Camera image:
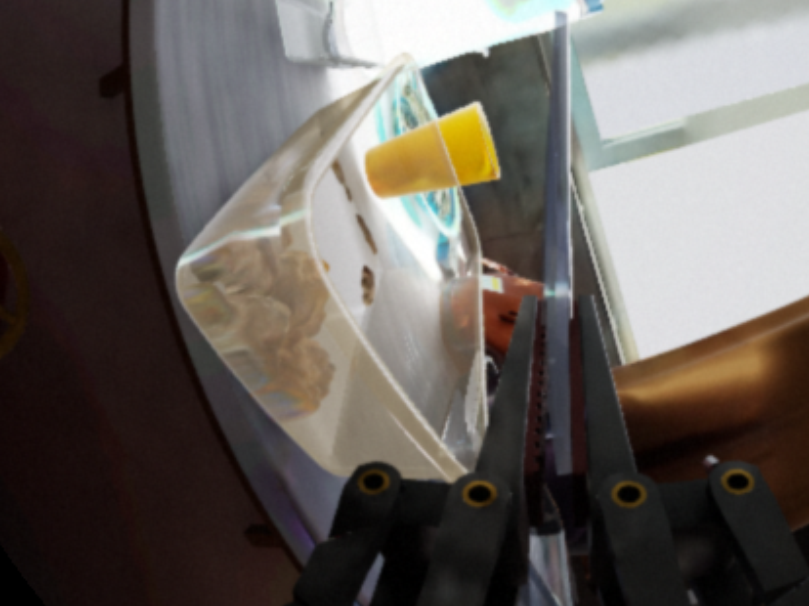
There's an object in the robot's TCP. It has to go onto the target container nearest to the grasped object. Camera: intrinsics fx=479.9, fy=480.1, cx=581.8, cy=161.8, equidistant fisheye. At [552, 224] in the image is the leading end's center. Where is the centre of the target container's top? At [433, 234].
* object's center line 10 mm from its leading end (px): [569, 224]
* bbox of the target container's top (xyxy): [276, 44, 496, 516]
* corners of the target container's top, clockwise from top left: [411, 44], [481, 241], [496, 516], [276, 206]
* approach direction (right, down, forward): [-0.96, 0.28, -0.08]
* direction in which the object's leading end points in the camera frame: [-1.00, 0.01, -0.04]
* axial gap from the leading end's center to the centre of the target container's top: 68 mm
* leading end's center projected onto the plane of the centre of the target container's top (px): [439, 255]
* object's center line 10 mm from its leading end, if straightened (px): [569, 219]
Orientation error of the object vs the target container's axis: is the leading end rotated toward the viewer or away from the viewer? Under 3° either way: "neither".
neither
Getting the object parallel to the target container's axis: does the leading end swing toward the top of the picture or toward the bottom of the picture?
down
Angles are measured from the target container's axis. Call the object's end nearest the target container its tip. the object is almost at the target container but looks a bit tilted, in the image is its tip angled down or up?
its tip is angled up.
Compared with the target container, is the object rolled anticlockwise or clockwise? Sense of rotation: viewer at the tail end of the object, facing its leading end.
anticlockwise
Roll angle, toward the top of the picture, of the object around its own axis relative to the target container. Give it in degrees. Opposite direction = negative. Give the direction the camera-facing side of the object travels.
-14
